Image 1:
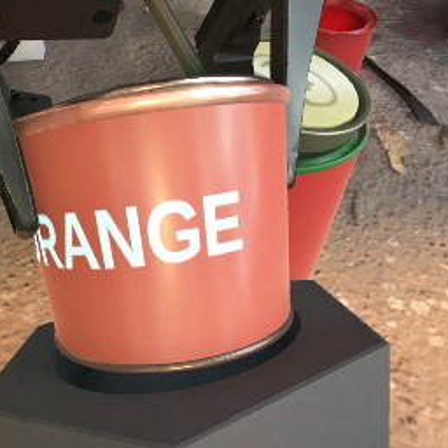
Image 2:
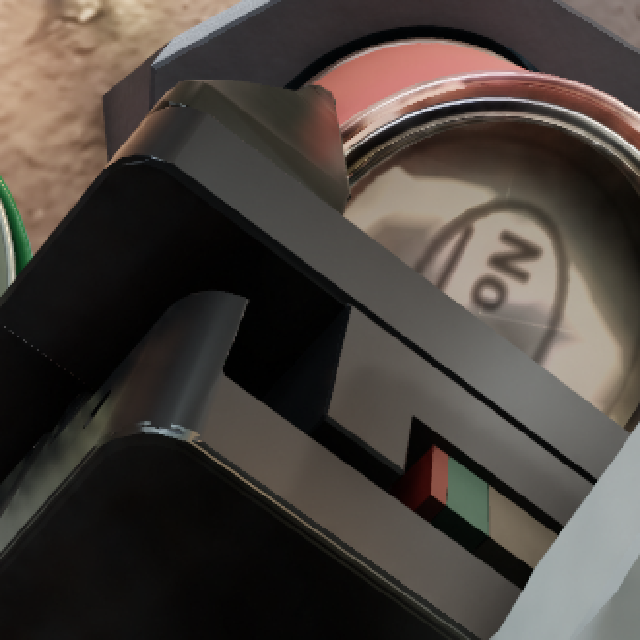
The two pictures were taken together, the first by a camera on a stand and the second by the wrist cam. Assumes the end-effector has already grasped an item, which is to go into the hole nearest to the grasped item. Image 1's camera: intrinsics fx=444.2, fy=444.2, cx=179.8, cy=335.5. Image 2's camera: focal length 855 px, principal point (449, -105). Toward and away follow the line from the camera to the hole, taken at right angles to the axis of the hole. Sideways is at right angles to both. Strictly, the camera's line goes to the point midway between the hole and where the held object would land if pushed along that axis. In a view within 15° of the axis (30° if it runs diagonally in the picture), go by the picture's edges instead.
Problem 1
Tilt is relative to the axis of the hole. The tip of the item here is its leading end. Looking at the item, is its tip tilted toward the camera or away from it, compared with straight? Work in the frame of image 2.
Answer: away

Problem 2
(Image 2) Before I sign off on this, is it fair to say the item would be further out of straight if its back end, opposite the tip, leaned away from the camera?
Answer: No
